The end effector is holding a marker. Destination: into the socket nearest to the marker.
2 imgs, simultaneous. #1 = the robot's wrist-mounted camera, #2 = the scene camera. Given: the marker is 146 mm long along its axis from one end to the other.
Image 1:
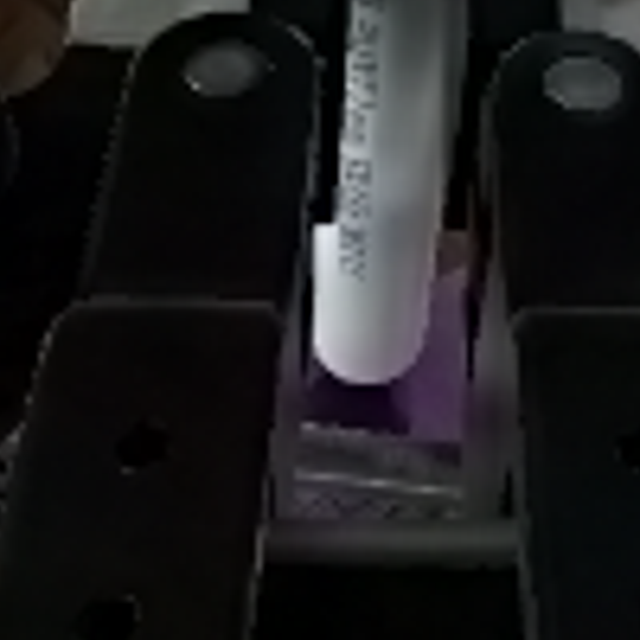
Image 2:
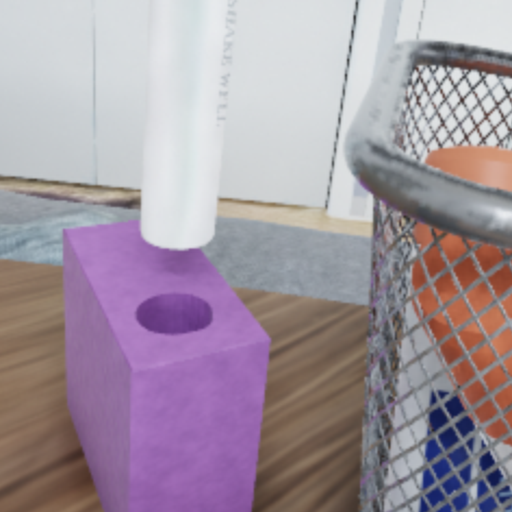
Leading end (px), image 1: x=368, y=339
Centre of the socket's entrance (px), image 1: x=358, y=411
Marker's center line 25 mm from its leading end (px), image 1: x=378, y=222
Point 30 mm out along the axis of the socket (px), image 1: x=353, y=282
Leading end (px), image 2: x=177, y=236
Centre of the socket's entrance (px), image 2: x=175, y=313
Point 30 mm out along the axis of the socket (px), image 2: x=182, y=175
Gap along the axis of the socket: 17 mm
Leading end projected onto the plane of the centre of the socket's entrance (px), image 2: x=174, y=308
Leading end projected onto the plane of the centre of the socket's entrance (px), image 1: x=370, y=407
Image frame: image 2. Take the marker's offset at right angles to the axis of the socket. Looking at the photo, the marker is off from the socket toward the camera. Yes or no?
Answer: No
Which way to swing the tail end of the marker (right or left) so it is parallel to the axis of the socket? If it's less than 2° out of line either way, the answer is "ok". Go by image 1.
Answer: Left
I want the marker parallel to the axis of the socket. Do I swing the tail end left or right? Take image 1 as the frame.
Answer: Left
